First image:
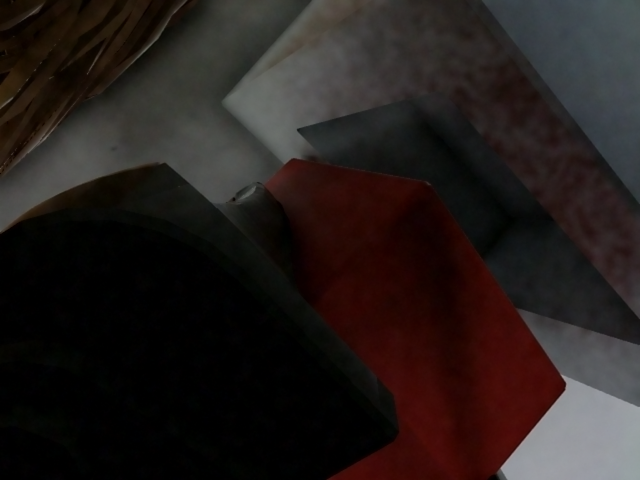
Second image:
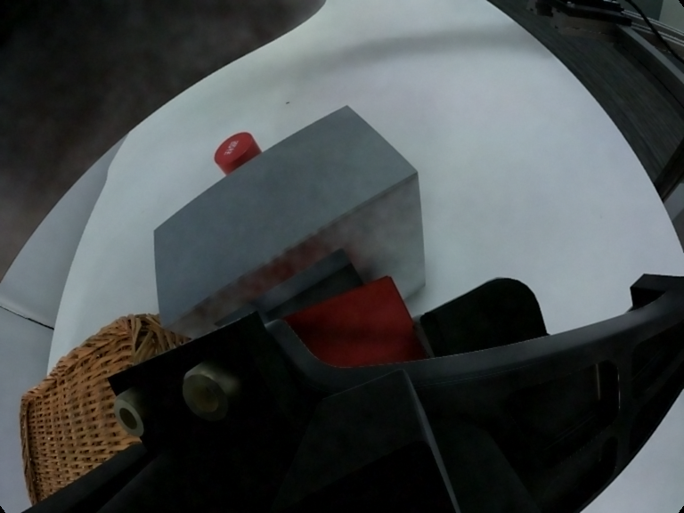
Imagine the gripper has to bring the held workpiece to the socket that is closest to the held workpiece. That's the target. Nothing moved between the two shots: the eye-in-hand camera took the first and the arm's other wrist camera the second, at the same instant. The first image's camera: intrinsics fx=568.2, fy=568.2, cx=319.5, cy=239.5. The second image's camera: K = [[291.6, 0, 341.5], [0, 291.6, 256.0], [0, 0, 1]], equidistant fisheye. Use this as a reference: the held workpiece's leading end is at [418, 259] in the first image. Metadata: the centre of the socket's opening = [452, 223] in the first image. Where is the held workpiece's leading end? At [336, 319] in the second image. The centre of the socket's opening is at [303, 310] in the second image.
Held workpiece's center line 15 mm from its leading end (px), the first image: [365, 315]
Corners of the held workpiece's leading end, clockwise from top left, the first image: [292, 155], [430, 178], [572, 387], [411, 303]
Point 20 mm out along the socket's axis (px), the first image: [378, 319]
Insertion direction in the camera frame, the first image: [0.62, -0.77, 0.16]
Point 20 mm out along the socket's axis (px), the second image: [324, 355]
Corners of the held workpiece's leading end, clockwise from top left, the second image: [261, 324], [390, 272], [390, 313], [299, 349]
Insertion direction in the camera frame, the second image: [-0.43, -0.75, 0.51]
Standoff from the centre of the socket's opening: 4 mm
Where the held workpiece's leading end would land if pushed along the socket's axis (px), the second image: [332, 311]
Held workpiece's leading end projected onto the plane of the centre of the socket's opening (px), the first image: [430, 243]

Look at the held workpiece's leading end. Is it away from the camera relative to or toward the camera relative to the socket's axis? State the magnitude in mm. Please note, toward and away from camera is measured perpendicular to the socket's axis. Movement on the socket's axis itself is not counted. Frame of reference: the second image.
14 mm away

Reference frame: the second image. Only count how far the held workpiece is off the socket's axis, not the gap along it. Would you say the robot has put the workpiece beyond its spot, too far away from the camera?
Yes

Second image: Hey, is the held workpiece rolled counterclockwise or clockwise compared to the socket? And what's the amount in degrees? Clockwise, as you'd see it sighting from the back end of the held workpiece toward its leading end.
7.4 deg clockwise

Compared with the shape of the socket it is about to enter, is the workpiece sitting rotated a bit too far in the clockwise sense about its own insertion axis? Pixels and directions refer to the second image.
Yes

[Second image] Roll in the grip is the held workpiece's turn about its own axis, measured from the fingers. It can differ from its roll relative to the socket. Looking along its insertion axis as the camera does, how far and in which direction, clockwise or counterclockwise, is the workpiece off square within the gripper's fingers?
It's 7.1° clockwise off square in the fingers.

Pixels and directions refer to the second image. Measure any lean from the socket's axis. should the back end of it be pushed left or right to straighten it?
right

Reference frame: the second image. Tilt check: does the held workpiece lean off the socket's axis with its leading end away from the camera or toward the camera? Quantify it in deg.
1.9 deg toward

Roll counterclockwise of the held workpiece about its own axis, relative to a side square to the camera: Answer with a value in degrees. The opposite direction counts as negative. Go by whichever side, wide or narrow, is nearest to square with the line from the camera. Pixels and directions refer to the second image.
+3.3
